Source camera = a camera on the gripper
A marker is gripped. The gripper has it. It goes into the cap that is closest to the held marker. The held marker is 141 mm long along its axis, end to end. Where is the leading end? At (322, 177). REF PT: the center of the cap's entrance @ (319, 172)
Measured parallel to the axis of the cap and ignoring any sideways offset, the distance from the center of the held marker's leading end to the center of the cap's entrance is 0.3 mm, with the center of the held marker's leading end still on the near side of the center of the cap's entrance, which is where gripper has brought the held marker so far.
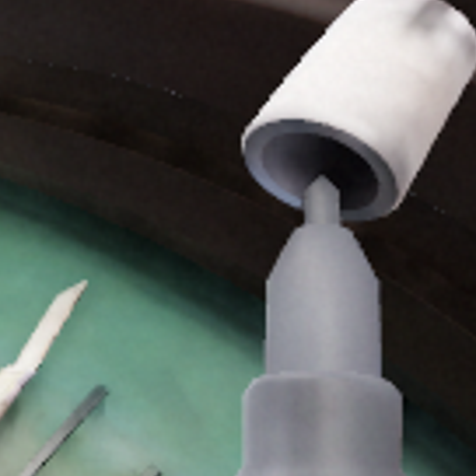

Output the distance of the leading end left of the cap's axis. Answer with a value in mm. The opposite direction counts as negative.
-0.4

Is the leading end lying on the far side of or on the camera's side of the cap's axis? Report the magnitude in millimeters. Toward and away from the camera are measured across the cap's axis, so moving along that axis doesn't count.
far side, 0.1 mm

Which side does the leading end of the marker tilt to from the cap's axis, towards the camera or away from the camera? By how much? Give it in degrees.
towards, 6 deg

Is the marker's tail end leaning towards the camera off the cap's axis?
no

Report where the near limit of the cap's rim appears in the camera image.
(339, 141)

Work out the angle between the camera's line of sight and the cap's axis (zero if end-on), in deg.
51 deg

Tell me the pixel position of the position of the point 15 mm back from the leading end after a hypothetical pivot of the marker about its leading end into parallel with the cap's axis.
(255, 293)

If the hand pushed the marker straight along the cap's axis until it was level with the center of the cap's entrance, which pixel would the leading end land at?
(323, 175)
